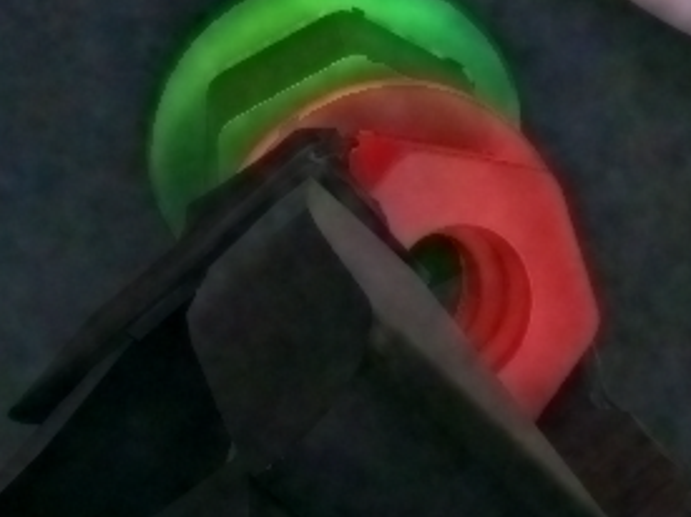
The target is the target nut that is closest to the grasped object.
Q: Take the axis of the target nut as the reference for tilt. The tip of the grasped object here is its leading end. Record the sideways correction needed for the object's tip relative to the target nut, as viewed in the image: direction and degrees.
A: Right, 22.0°
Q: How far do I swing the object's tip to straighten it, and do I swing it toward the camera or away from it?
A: 12.3°, toward the camera
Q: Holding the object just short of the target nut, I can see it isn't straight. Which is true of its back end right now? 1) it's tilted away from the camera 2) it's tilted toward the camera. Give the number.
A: 2
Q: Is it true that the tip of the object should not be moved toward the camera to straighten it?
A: No
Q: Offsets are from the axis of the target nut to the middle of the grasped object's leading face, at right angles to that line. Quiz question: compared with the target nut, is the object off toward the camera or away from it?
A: Away from it
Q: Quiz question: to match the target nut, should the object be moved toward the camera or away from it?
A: Toward it
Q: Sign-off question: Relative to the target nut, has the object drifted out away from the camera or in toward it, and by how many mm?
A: Out away from the camera, 3.0 mm
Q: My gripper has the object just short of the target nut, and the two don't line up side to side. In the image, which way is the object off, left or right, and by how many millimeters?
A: Right, 0.7 mm
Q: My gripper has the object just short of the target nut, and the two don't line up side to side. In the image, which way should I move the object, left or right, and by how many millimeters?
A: Left, 0.7 mm
